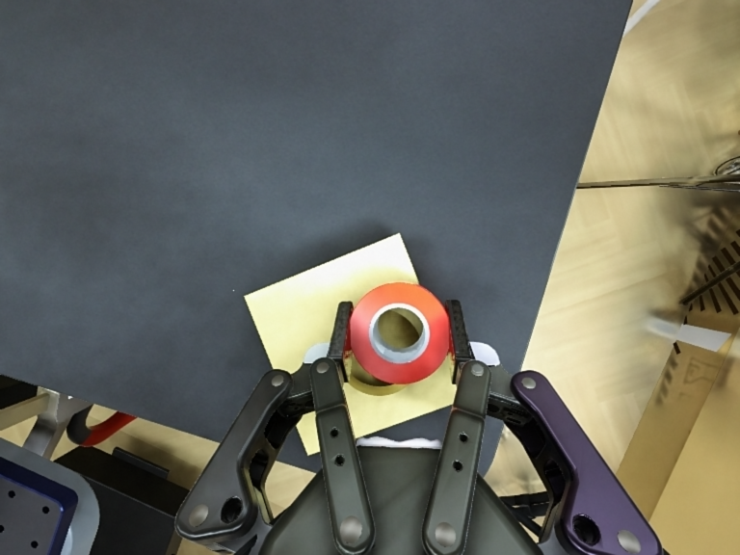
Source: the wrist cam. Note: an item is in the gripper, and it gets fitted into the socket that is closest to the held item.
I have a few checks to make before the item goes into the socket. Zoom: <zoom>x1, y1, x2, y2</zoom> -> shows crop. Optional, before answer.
<zoom>310, 230, 570, 490</zoom>
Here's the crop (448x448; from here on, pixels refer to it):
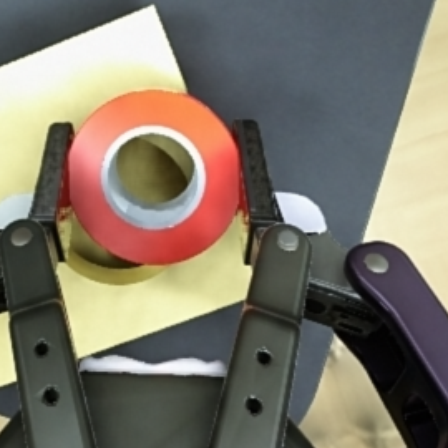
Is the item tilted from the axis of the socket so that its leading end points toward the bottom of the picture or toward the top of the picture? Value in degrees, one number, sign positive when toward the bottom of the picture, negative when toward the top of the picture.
1
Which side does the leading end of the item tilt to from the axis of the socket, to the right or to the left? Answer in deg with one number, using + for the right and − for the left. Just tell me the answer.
4
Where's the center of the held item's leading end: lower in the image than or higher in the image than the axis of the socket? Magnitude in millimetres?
16.9 mm higher
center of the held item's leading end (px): (155, 163)
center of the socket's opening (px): (117, 210)
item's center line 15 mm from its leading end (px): (153, 172)
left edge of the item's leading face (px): (79, 162)
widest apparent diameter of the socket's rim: 153 px
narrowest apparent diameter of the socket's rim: 149 px
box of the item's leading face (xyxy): [80, 87, 233, 240]
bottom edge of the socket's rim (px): (116, 285)
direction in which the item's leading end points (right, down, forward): [0.13, -0.01, 0.99]
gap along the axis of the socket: 3.4 mm
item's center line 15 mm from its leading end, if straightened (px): (156, 173)
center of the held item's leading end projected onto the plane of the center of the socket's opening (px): (154, 162)
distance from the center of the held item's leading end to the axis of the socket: 21.3 mm
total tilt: 4°
